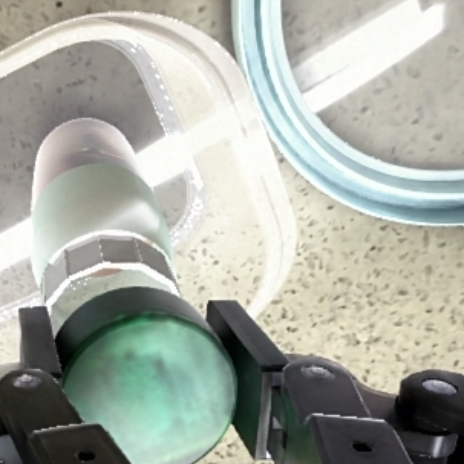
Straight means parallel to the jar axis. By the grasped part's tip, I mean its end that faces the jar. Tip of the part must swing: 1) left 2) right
2
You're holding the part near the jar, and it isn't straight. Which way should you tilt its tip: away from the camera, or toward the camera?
toward
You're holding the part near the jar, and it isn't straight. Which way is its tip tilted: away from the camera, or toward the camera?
away
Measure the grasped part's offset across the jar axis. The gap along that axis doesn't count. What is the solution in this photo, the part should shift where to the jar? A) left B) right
A
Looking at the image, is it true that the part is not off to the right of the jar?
No
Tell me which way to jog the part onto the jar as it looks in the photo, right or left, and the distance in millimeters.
Left, 2 millimeters
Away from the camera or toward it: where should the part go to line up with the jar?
Toward it
